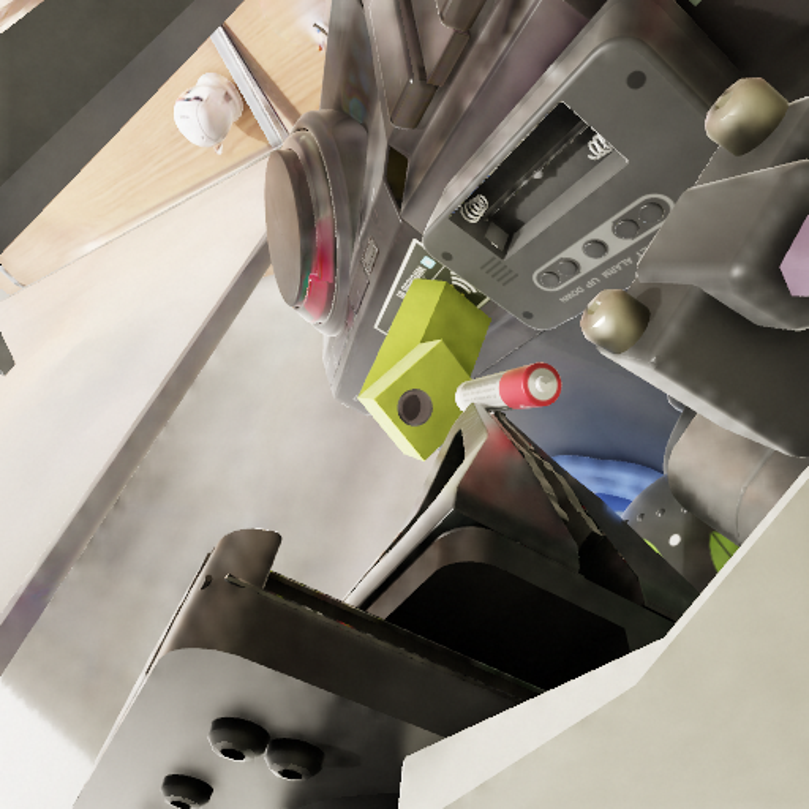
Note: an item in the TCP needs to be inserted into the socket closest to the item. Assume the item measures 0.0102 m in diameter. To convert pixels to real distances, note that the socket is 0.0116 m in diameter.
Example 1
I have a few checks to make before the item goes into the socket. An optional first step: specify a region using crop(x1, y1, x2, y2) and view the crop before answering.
crop(300, 300, 530, 530)
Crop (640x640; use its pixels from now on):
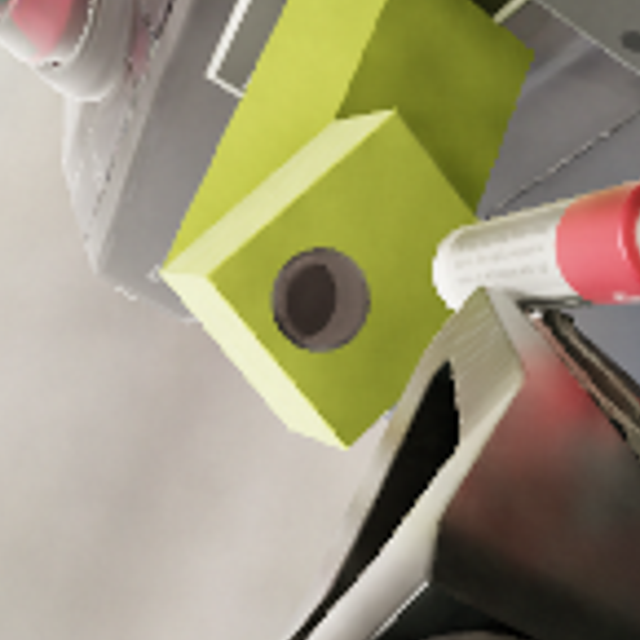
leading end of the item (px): (475, 271)
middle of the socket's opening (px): (321, 299)
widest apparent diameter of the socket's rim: 92 px
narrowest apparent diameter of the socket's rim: 86 px
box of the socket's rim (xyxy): [277, 253, 364, 345]
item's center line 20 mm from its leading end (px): (554, 257)
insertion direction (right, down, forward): [-0.31, -0.04, 0.95]
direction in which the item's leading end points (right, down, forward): [-0.26, 0.06, 0.96]
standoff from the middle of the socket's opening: 27.5 mm
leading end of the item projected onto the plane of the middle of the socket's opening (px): (383, 266)

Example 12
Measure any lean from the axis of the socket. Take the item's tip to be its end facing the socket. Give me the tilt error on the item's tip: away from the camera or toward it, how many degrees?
Away from the camera, 3.3°

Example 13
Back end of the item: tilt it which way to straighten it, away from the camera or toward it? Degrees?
Away from the camera, 3.3°

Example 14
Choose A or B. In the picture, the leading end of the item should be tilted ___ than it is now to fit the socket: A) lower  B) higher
B

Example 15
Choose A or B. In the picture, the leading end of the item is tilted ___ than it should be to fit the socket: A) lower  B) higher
A

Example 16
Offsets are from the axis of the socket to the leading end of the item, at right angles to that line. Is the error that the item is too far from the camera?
Yes

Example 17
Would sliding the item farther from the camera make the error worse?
Yes
